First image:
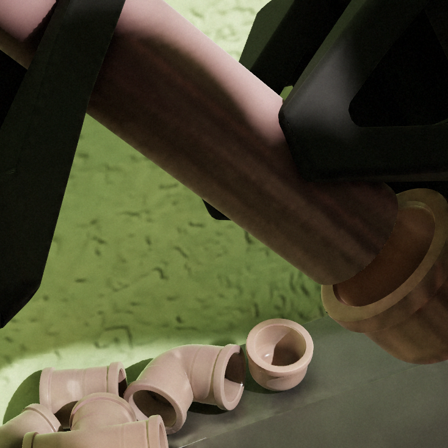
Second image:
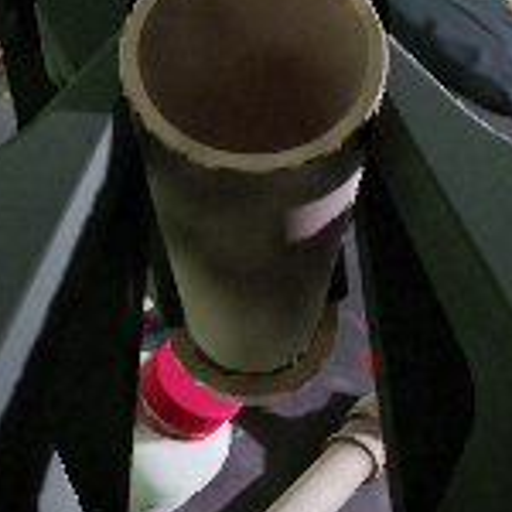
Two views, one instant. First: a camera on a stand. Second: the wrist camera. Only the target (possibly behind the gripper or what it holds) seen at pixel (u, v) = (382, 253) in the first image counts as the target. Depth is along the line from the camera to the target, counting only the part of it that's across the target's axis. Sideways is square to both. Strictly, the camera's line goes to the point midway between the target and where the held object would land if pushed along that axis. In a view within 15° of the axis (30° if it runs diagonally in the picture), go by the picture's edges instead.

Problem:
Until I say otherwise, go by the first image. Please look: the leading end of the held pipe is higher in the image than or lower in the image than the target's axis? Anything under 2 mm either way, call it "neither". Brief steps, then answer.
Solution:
Leading end at (351, 234), target at (382, 253)
Gap along the axis ≈ 9.9 mm
Pushed straight in, it lands at (380, 260)
Its miss has a component of 5.9 px down in the image
Scale that way ≈ 4.56 px/mm
Offset = 5.9 / 4.56 = 1.3 mm
=> neither
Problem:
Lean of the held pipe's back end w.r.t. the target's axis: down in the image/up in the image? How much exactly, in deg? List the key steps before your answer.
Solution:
Leading end at (351, 234)
50 mm back along its center line: (183, 103)
If it were straight, that would be at (188, 92)
The difference has a component of 11.3 px down in the image
At about 5.06 px/mm, that's 11.3 / 5.06 = 2.2 mm
Its back end leans asin(2.2 / 50) = 3° that way, so its leading end points up in the image
=> Down, 3°
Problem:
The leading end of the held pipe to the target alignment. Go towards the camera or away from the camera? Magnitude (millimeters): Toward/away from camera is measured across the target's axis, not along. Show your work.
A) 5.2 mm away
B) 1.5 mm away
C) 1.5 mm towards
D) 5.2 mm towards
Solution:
The first image: leading end at (351, 234), target at (382, 253)
The second image: leading end at (253, 311), target at (251, 316)
Let g be the gap along the axis, d the offset away from the first image's camera, and s the offset downward in the first image
s ≈ 1.3 mm
In the first image it looks 7.6 mm out along the axis: 0.85 g + 0.53 d = 7.6
In the second image it looks 0.5 mm across the axis (right is positive): -0.82 d - 0.57 s = 0.5
Solving: g = 9.9 mm, d = -1.5 mm
=> B
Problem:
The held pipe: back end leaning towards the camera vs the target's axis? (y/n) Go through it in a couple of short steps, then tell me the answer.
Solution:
If it were straight, the held pipe would be seen about 60° from end-on
It's seen about 57° from end-on
Its back end leans 60 - 57 = 3° towards the camera, so its leading end points away from the camera
=> Yes
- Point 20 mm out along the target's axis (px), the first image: (322, 201)
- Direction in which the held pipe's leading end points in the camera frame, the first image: [0.76, 0.50, 0.42]
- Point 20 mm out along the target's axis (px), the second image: (249, 287)
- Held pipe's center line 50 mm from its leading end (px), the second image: (253, 237)
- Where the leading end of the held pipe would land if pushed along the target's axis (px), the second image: (253, 324)
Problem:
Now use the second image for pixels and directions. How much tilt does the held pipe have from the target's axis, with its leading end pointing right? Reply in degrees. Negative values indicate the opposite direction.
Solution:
0
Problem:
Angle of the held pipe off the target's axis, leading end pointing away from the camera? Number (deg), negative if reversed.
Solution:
3
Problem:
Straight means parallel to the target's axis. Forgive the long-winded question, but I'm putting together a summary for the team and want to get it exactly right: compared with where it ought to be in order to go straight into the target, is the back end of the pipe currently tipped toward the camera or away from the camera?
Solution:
Toward
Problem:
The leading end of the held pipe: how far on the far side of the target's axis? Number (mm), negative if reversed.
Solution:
-1.9
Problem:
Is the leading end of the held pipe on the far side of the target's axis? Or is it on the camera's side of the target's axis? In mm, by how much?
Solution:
Camera's side, 1.9 mm
